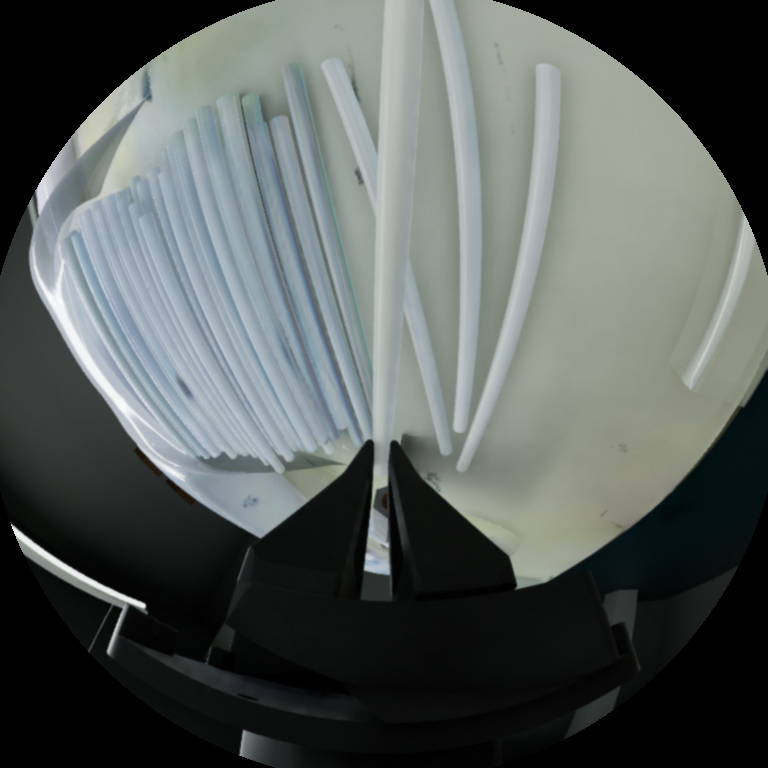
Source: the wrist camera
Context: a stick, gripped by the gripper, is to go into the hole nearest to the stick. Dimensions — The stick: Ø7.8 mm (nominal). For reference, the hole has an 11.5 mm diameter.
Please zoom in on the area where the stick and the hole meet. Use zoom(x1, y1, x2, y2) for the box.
zoom(340, 430, 440, 530)
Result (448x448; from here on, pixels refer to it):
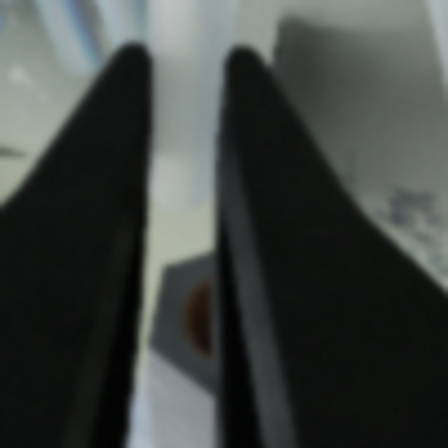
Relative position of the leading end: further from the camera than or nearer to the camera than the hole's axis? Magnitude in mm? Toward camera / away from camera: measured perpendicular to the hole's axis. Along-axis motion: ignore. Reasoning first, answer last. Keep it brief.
Leading end at (181, 180), hole at (233, 318)
Gap along the axis ≈ 26.2 mm
Pushed straight in, it lands at (179, 274)
Its miss has a component of 39.7 px further from the camera
Scale that way ≈ 7.2 px/mm
Offset = 39.7 / 7.2 = 5.5 mm
=> Further, 5.5 mm
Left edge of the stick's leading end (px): (145, 177)
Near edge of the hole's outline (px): (230, 360)
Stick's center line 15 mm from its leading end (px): (184, 109)
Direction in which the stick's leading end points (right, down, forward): [-0.04, 0.71, 0.70]
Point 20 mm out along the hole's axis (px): (241, 253)
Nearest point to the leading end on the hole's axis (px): (244, 229)
